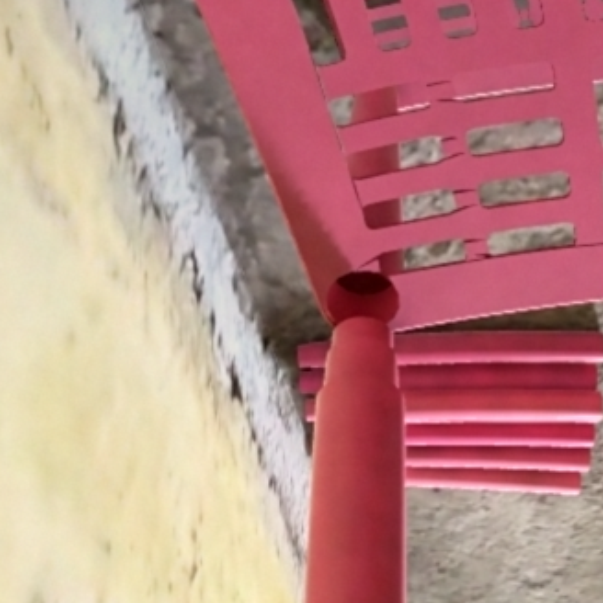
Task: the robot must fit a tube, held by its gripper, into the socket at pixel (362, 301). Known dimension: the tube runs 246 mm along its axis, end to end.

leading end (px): [362, 336]
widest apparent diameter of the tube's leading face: 61 px
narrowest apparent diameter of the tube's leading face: 39 px
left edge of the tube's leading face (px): [332, 335]
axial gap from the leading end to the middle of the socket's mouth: 2.8 mm
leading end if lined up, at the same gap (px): [362, 306]
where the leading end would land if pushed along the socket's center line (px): [363, 331]
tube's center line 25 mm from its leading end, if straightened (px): [360, 387]
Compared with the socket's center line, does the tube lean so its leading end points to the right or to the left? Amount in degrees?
1° left
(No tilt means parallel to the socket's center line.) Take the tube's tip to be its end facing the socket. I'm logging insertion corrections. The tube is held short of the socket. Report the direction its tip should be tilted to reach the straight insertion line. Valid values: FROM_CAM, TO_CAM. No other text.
FROM_CAM
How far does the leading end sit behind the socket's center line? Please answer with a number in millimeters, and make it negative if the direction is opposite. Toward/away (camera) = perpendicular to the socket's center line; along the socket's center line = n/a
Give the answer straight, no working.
11.0
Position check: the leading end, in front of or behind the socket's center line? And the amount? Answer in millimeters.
11.0 mm behind
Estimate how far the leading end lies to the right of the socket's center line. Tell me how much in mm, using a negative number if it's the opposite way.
0.6
